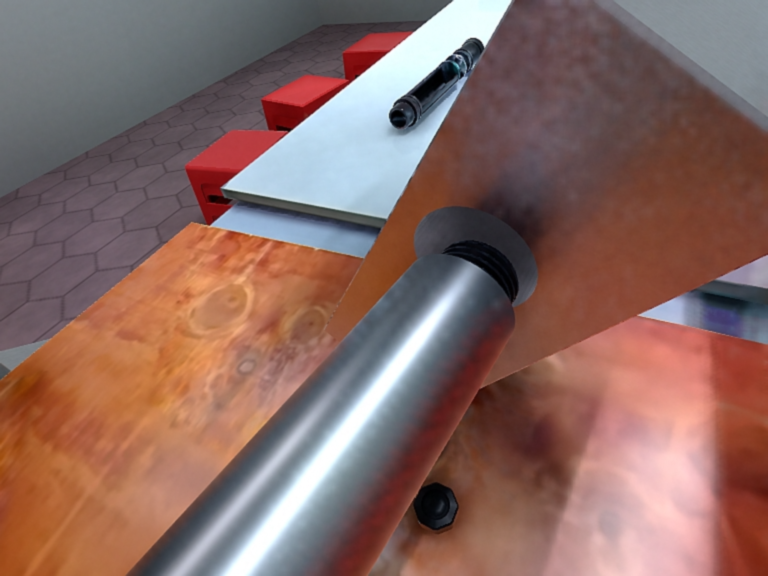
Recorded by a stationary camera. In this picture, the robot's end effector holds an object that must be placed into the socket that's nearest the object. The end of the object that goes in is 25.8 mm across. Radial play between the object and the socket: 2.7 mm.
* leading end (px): [481, 271]
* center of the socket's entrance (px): [471, 262]
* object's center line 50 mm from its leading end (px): [347, 449]
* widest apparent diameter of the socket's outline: 134 px
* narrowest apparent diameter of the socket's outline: 91 px
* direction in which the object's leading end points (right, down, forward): [0.57, -0.61, 0.56]
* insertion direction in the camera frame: [0.52, -0.66, 0.54]
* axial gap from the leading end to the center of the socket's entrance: 2 mm
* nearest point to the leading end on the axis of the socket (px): [467, 268]
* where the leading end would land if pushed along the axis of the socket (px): [484, 265]
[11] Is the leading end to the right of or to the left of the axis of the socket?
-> right
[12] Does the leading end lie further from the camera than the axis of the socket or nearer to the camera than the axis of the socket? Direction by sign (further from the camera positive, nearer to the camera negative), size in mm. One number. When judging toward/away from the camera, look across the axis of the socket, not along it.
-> -1
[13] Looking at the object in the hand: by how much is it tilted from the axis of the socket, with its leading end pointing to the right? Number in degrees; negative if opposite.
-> +3.7
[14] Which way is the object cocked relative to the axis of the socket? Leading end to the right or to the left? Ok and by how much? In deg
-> right, 3.7 degrees
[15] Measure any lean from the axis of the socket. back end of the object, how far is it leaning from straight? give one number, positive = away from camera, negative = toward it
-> -1.8°
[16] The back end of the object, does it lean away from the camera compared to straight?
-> No
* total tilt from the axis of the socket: 4.1 degrees
